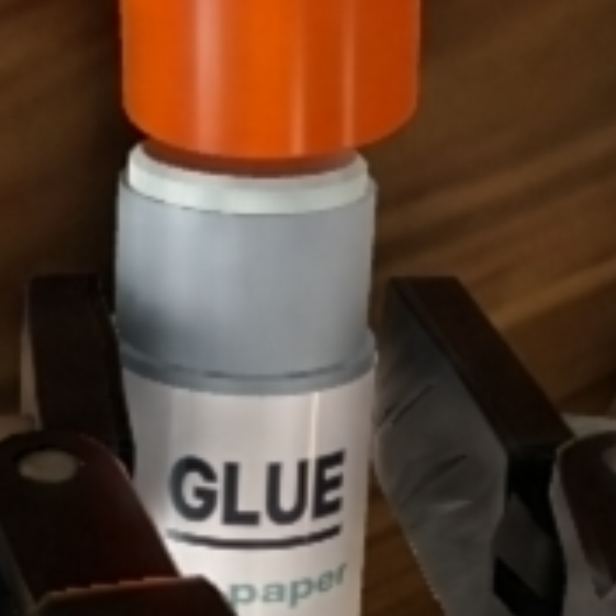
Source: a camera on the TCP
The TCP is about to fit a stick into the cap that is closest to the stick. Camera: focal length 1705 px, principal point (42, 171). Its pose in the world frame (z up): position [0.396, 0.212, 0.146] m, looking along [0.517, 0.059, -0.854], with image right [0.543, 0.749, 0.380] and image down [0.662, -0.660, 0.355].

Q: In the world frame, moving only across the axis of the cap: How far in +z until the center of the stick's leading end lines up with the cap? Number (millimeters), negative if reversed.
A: 0.6
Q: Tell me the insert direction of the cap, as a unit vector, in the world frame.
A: [-0.85, 0.53, 0.00]
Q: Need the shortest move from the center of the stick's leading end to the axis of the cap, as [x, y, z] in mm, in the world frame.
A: [1.1, 1.7, 0.6]
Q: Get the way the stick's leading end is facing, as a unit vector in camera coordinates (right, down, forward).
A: [0.01, -0.97, -0.26]
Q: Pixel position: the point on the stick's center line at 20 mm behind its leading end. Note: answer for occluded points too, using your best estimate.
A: (239, 345)
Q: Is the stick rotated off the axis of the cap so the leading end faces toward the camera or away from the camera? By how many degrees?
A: Away, 9.4°
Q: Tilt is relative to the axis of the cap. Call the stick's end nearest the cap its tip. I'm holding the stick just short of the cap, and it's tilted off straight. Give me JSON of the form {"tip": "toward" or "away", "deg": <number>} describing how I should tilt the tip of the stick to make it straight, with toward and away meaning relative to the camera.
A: {"tip": "toward", "deg": 9.4}
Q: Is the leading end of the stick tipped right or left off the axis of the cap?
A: Right
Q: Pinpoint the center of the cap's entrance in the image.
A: (269, 101)
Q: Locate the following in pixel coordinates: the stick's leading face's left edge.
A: (129, 143)
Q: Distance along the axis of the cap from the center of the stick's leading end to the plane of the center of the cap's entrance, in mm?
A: 4.6 mm
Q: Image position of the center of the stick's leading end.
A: (248, 147)
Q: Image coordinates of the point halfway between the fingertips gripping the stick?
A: (228, 361)
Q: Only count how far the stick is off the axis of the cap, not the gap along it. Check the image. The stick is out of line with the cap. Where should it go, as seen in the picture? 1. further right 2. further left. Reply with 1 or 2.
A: 1
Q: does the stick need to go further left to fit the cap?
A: no
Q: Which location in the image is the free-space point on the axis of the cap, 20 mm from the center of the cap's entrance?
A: (270, 289)
